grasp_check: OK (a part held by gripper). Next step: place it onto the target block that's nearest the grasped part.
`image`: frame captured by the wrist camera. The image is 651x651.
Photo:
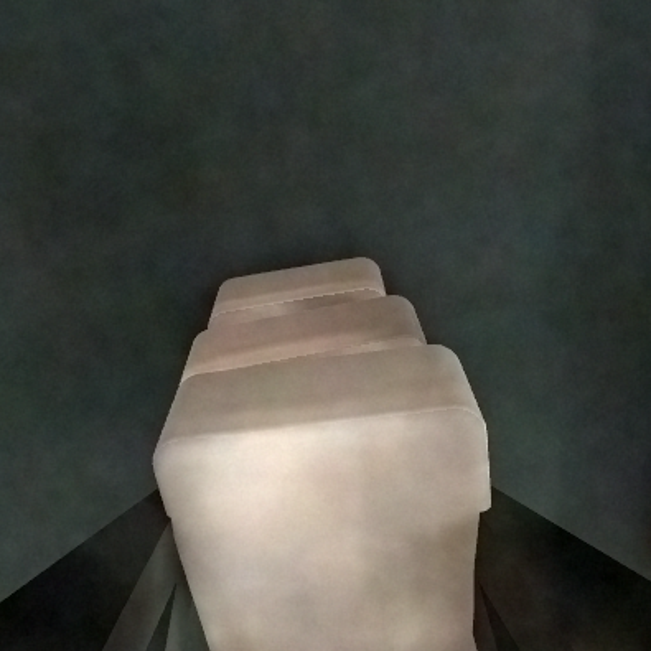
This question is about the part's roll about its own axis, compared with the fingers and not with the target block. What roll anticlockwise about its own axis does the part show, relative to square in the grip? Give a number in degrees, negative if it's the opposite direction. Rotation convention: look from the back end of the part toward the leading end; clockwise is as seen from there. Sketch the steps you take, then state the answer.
Across its leading end, its midline runs from (202, 499) to (468, 464)
Square in the fingers, that would run from (199, 485) to (468, 478)
So it's rolled about 7° anticlockwise
Answer: 7
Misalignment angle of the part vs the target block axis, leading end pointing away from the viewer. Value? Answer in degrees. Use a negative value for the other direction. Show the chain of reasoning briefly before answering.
Leading end at (334, 482)
20 mm back along its center line: (337, 561)
If it were straight, that would be at (339, 564)
The difference has a component of 3.5 px toward the viewer
At about 6.21 px/mm, that's 3.5 / 6.21 = 0.6 mm
Its back end leans asin(0.6 / 20) = 2° that way, so its leading end points away from the viewer
Answer: 2
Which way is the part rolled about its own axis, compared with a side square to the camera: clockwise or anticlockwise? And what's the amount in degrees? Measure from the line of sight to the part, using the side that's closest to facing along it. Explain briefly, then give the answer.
Across its leading end, its midline runs from (202, 499) to (468, 464)
Square to the camera, that would run from (200, 487) to (468, 476)
So it's rolled about 6° anticlockwise
Answer: 6 deg anticlockwise
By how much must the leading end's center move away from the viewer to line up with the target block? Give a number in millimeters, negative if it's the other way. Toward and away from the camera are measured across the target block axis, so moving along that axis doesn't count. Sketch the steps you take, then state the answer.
Leading end at (334, 482), target block at (314, 463)
Gap along the axis ≈ 15.2 mm
Pushed straight on, it lands at (331, 433)
Its miss has a component of 28.6 px toward the viewer
Scale that way ≈ 5.27 px/mm
Offset = 28.6 / 5.27 = 5.4 mm
Answer: 5.4
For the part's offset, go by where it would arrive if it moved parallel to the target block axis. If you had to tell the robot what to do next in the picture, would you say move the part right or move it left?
I'd say move it left.
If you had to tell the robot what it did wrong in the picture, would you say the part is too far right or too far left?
I'd say it's too far right.
